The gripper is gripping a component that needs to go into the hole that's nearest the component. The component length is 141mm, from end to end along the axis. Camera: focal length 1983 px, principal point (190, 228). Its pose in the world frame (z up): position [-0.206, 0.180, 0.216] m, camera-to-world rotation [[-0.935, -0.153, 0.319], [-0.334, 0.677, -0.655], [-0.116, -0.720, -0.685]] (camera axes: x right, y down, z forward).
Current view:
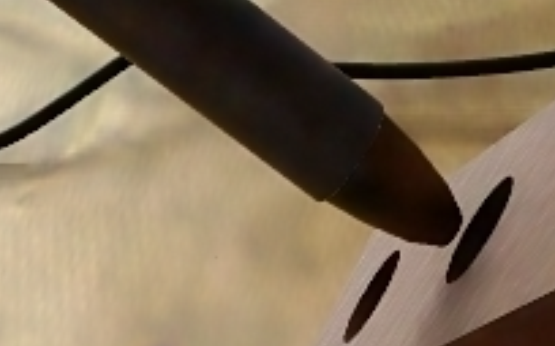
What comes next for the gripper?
Swing the component's back end 6° down in the image and 13° away from the camera, pivoting on its leading end. Move the component 1.4 mm up in the image and 3.2 mm towards the camera. Then slide it straight in.

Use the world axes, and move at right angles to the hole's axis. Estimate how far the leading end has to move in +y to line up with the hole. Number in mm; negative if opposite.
1.3

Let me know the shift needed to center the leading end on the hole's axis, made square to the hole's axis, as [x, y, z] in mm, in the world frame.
[-1.7, 1.3, 2.8]

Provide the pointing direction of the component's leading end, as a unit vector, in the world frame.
[-0.70, -0.08, -0.71]

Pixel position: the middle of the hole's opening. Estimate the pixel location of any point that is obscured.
(479, 229)

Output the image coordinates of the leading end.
(453, 233)

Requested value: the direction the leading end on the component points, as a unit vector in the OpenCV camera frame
[0.77, 0.56, 0.31]

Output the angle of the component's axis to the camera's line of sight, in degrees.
66

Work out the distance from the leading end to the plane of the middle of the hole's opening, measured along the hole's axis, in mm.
1.1

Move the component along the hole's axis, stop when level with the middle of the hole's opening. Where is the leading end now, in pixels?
(464, 239)

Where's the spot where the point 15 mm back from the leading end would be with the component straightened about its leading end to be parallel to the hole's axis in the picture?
(307, 145)

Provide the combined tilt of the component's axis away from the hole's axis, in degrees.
14
